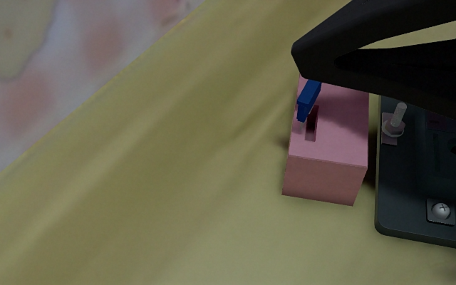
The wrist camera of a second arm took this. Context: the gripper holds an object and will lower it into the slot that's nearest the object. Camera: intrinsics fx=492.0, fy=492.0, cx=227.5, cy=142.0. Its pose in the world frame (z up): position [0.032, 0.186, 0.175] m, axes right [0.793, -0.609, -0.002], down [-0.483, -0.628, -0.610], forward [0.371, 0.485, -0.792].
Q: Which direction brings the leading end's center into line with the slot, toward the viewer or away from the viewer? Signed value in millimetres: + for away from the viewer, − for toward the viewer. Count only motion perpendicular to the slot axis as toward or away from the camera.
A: -1.7

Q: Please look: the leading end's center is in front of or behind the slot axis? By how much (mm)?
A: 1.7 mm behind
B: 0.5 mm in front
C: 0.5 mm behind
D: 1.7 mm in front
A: A

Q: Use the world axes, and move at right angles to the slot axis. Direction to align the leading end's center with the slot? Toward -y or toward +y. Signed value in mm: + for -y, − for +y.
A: 2.9

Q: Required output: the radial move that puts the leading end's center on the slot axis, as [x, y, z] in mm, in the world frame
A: [0.1, -2.9, 0.0]

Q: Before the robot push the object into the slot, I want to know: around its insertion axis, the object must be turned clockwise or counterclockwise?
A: Counterclockwise

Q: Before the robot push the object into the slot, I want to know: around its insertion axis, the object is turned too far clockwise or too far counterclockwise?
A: Too far clockwise

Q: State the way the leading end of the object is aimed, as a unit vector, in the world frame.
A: [0.01, -0.02, -1.00]

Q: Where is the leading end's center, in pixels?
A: [306, 117]

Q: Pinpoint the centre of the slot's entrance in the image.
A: [312, 122]

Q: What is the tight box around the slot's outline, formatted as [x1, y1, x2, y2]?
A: [304, 104, 319, 141]

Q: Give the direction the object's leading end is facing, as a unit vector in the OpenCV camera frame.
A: [0.02, 0.61, 0.79]

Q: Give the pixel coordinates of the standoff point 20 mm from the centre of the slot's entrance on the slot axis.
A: [319, 86]

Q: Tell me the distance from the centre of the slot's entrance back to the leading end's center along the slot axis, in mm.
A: 0.1 mm

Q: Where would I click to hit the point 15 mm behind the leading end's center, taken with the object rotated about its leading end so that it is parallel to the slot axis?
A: [311, 91]

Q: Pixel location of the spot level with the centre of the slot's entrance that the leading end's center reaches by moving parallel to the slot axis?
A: [306, 118]

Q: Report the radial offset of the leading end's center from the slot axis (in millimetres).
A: 2.9 mm
